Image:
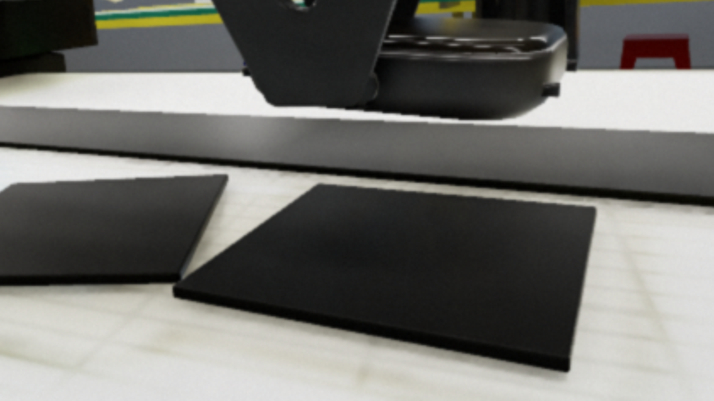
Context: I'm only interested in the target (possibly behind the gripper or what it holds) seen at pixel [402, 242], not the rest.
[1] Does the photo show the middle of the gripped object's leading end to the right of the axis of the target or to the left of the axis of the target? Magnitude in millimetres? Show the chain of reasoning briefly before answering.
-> Bottom at [405, 97], target at [402, 242]
Gap along the axis ≈ 21.1 mm
Pushed straight on, it lands at [409, 212]
Its miss has a component of 8.1 px right
Scale that way ≈ 6.02 px/mm
Offset = 8.1 / 6.02 = 1.3 mm
Final answer: Right, 1.3 mm
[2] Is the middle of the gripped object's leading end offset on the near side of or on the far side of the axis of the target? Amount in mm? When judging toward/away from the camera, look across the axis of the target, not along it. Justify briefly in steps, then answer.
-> Bottom at [405, 97], target at [402, 242]
Gap along the axis ≈ 21.1 mm
Pushed straight on, it lands at [409, 212]
Its miss has a component of 30.1 px to the far side
Scale that way ≈ 2.14 px/mm
Offset = 30.1 / 2.14 = 14.1 mm
Final answer: Far side, 14.1 mm
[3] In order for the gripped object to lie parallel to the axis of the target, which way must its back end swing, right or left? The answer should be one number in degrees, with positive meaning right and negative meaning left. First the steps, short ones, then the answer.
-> Bottom at [405, 97]
10 mm back along its center line: [406, 40]
If it were straight, that would be at [403, 40]
The difference has a component of 2.9 px right
At about 5.95 px/mm, that's 2.9 / 5.95 = 0.5 mm
Its back end leans asin(0.5 / 10) = 3° that way, so its bottom points left
Final answer: -3
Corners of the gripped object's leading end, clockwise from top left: [243, 106], [332, 74], [556, 88], [522, 133]
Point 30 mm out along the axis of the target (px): [395, 56]
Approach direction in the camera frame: [0.07, 0.98, 0.16]
